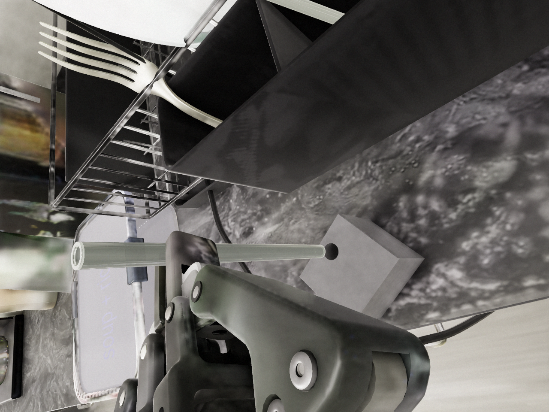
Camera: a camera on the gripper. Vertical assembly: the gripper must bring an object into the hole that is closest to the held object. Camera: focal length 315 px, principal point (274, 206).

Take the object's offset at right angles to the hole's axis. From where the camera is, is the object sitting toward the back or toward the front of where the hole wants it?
back
